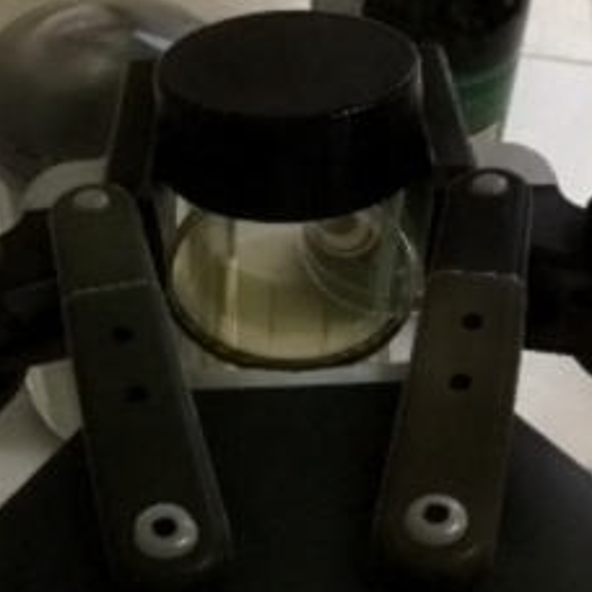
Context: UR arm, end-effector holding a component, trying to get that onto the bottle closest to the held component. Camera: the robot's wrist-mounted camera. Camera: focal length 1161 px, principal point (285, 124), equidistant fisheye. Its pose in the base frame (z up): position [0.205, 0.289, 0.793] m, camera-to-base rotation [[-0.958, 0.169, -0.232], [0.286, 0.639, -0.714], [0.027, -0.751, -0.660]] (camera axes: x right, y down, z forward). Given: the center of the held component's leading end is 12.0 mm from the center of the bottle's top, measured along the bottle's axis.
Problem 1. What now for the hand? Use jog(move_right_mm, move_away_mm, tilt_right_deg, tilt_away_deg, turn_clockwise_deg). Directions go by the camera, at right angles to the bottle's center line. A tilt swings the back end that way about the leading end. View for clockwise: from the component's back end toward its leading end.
jog(0.6, -0.1, 4, -13, 0)
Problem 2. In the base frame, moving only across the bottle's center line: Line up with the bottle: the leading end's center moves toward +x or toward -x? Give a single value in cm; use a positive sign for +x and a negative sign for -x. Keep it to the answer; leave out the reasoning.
-0.1
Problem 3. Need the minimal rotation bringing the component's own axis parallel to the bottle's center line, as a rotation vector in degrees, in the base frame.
[-14, 0, 0]
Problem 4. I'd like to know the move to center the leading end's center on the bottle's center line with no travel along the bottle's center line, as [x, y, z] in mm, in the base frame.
[-0.6, 0.2, 0.0]
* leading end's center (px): (291, 153)
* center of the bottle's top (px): (292, 208)
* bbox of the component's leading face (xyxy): [159, 93, 424, 225]
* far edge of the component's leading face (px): (296, 93)
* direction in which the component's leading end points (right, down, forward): [0.04, 0.88, 0.47]
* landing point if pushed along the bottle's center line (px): (289, 208)
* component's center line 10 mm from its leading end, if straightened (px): (293, 103)
